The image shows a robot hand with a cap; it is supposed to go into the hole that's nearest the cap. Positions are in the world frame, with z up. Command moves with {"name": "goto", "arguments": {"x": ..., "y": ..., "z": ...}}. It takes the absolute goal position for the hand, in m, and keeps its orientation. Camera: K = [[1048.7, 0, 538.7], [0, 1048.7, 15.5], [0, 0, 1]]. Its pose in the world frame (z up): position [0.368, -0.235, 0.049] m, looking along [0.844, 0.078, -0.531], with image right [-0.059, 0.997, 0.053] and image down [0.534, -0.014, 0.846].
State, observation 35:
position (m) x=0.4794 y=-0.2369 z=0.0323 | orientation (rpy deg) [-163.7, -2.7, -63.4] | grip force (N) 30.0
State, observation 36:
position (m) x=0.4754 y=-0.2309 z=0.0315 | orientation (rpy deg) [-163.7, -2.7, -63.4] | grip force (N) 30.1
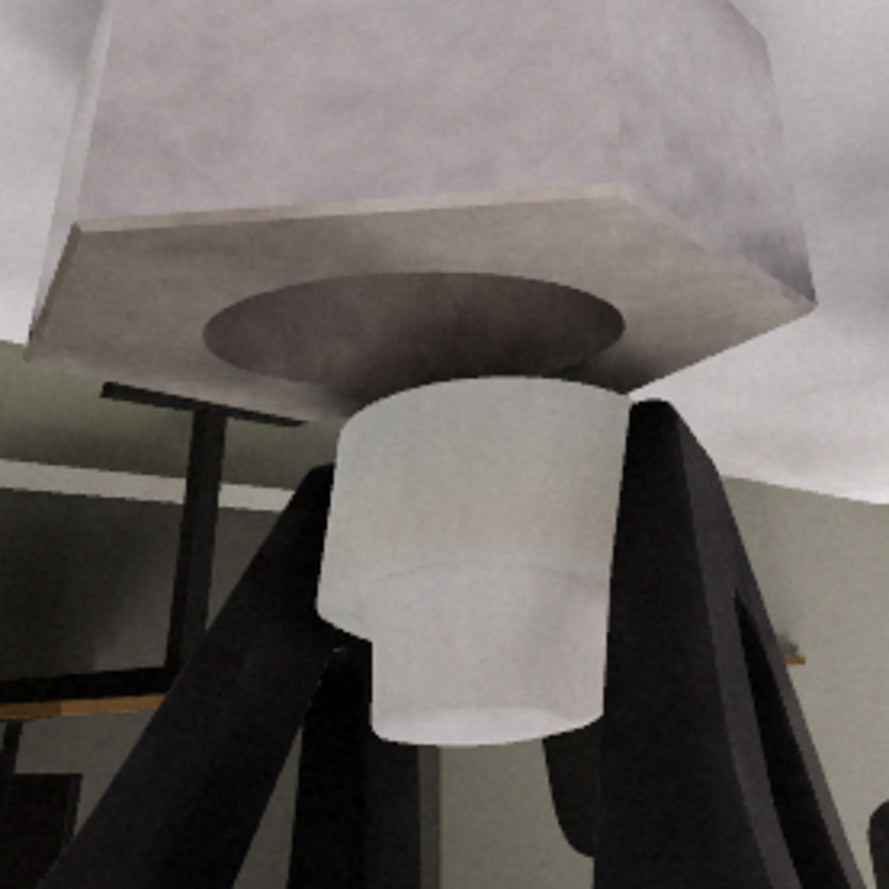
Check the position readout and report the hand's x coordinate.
0.4754

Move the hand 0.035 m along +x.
{"name": "goto", "arguments": {"x": 0.5104, "y": -0.2309, "z": 0.0315}}

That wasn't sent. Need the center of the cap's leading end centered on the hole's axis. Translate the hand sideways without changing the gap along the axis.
{"name": "goto", "arguments": {"x": 0.4540, "y": -0.2385, "z": 0.0315}}

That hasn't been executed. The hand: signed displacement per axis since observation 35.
x=-0.0040 y=0.0060 z=-0.0008
